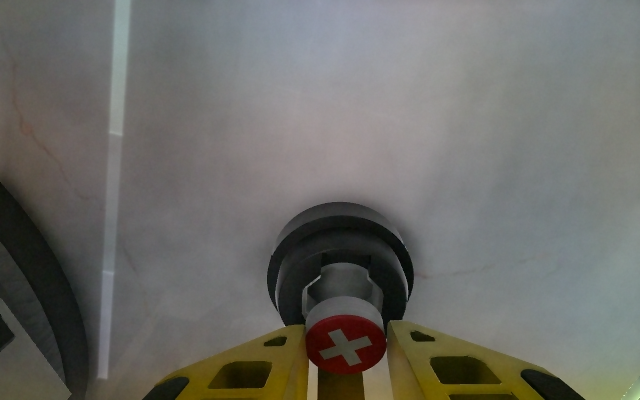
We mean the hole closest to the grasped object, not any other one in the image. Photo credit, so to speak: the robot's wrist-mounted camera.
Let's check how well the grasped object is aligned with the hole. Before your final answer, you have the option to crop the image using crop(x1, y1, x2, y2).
crop(260, 200, 440, 380)
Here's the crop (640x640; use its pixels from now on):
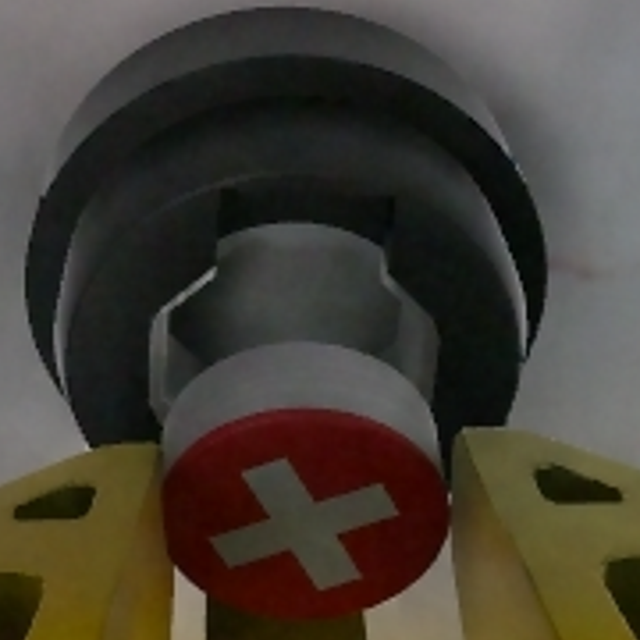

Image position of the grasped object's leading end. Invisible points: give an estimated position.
(298, 443)

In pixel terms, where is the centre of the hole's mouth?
(293, 355)

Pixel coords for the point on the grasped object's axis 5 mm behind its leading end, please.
(301, 493)

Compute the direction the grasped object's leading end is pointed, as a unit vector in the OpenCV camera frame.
[0.02, -0.45, 0.89]

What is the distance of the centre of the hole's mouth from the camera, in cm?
11.4 cm

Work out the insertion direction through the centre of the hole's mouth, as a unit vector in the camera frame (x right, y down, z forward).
[0.00, -0.35, 0.94]

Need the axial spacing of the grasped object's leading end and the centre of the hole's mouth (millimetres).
11.8 mm

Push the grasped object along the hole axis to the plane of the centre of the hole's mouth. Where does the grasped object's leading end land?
(290, 351)

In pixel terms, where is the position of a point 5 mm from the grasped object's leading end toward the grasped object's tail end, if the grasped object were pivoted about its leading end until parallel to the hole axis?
(302, 488)

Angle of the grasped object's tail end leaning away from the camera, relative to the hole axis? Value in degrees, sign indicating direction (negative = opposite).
+6

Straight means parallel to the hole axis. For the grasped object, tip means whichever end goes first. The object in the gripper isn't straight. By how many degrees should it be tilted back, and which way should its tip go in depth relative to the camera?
6°, tip away from the camera

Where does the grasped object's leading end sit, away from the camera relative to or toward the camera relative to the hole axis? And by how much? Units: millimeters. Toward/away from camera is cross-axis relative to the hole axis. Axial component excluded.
toward, 0.5 mm
